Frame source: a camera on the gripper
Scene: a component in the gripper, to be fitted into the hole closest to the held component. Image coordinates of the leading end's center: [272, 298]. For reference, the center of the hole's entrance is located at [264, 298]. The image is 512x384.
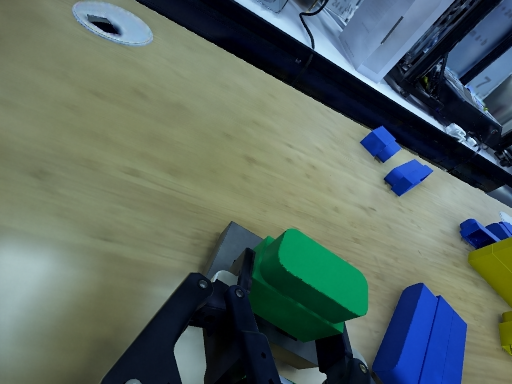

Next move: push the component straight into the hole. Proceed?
Not yet. Twist the component 3° counterclockwise, as seen from its tail end. Shift the component 2 mm up in the image. Then slide it straight in.

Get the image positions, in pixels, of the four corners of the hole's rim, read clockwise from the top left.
[234, 259], [303, 297], [297, 341], [217, 300]

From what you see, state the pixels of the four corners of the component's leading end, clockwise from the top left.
[243, 257], [311, 300], [304, 343], [225, 296]

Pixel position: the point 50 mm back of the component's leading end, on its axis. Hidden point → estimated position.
[317, 275]

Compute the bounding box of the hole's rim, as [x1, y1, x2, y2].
[217, 259, 303, 341]

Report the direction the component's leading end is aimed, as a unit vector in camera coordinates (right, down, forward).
[-0.46, 0.55, 0.69]

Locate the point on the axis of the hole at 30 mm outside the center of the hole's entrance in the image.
[286, 286]

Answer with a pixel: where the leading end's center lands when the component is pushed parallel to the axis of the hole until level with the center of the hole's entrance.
[265, 302]

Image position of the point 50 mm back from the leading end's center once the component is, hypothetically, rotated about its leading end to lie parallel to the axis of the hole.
[316, 275]
